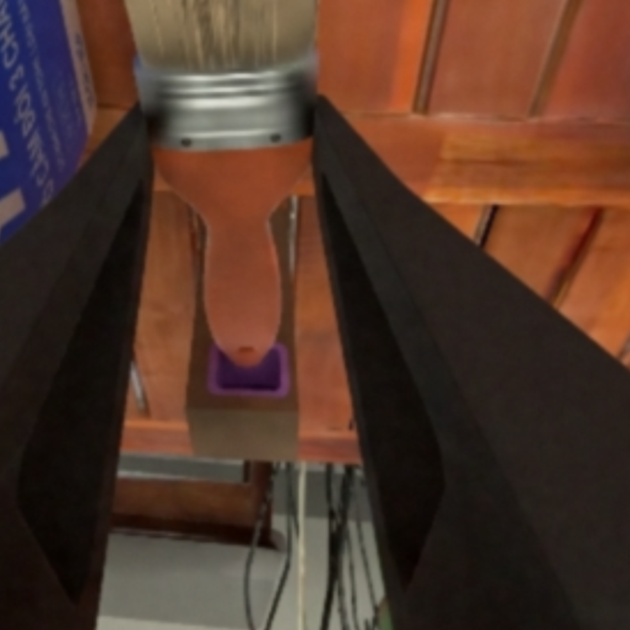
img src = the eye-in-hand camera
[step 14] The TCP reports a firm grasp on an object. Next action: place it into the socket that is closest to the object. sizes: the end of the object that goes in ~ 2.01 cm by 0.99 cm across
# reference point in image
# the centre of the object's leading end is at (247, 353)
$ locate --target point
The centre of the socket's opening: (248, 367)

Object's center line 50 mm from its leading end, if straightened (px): (241, 266)
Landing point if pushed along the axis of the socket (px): (247, 356)
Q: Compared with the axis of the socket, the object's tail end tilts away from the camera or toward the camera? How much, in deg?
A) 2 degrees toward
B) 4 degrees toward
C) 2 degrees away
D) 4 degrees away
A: B
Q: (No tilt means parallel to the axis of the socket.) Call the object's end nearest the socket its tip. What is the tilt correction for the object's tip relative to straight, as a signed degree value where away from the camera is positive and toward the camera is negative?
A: -4°
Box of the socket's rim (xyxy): [215, 346, 281, 390]
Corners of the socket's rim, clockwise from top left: (217, 346), (279, 348), (281, 390), (215, 388)
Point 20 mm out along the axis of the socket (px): (246, 336)
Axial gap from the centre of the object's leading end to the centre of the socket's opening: 2 mm
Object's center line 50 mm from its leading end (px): (241, 279)
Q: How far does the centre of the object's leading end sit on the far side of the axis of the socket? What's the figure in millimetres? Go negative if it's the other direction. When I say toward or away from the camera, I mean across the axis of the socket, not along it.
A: +3
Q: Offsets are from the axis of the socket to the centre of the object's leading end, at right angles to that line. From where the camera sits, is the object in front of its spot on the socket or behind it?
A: behind
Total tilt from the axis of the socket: 4 degrees
